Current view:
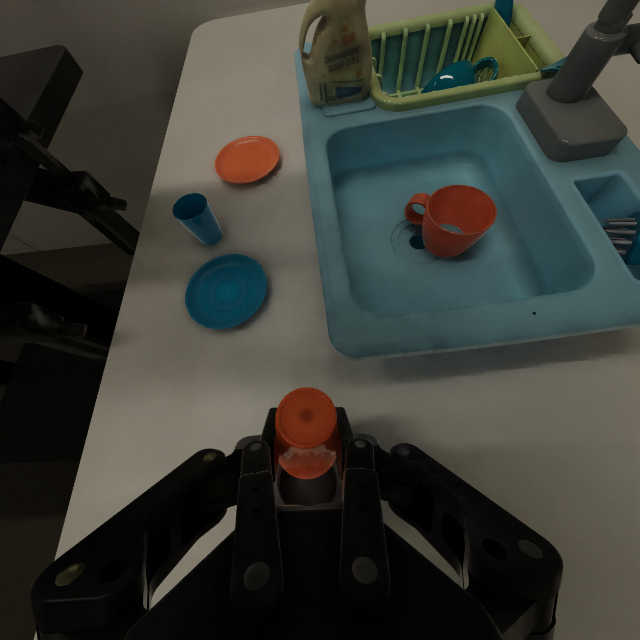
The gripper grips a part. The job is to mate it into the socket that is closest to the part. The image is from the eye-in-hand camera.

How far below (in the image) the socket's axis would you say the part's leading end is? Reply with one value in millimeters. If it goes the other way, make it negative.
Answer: -15.4
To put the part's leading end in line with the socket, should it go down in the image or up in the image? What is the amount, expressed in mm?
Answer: 15.4 mm down
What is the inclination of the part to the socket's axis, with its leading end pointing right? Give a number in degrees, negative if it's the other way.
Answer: 0
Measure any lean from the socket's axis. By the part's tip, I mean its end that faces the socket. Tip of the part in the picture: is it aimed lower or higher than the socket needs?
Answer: higher
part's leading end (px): (307, 442)
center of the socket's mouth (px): (307, 476)
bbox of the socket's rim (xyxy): [276, 443, 338, 514]
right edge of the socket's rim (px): (338, 476)
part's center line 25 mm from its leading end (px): (306, 431)
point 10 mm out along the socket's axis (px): (307, 473)
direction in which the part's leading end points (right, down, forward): [-0.03, 0.63, 0.78]
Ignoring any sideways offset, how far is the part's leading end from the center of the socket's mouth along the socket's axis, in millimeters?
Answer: Hard to tell when looking along the axis: about 6 to 27 mm. A side view would settle it.
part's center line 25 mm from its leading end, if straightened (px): (306, 430)
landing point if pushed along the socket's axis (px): (307, 451)
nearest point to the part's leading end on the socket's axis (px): (307, 469)
